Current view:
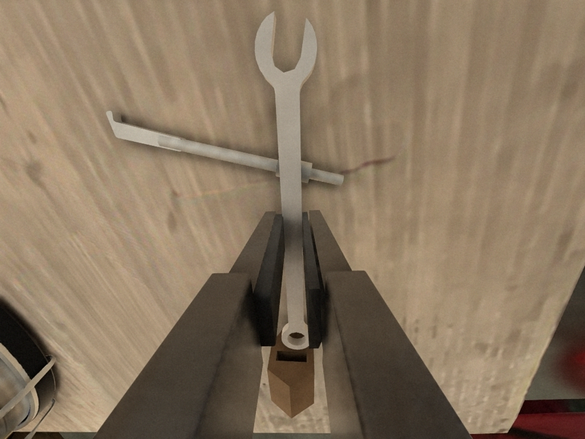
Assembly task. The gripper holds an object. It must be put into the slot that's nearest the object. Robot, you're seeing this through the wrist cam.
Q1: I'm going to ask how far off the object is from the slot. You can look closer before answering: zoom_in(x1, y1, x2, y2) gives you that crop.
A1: zoom_in(210, 250, 350, 390)
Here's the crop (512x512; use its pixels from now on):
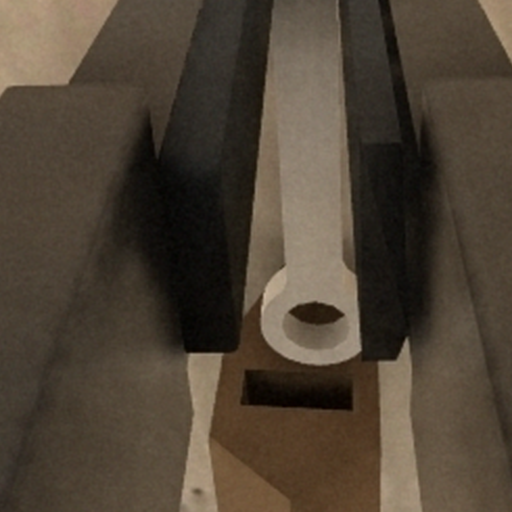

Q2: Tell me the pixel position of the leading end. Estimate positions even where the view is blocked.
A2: x=318, y=351

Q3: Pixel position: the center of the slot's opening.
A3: x=297, y=389

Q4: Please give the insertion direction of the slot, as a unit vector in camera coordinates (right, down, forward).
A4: [0.03, 0.92, 0.38]

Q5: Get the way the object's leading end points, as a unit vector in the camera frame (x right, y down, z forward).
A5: [0.04, 0.93, 0.36]

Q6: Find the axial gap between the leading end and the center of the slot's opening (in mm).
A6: 11 mm

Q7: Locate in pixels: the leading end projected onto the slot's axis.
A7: x=294, y=339

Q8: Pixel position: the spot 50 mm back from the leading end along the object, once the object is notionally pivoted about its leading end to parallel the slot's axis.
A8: x=306, y=52

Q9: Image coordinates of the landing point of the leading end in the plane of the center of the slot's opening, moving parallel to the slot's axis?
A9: x=319, y=401

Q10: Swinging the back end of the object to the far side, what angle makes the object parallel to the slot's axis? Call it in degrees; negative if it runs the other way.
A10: -2

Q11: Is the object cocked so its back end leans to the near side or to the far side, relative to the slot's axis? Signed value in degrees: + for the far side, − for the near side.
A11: 2

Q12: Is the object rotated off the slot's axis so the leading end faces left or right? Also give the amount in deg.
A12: 0°

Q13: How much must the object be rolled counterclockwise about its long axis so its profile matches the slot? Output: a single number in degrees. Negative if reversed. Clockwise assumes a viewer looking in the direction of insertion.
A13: -1

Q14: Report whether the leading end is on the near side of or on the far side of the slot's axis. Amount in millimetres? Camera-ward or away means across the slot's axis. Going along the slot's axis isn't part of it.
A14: Near side, 2 mm

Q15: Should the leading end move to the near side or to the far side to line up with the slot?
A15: Far side

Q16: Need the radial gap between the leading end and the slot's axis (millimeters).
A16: 4 mm
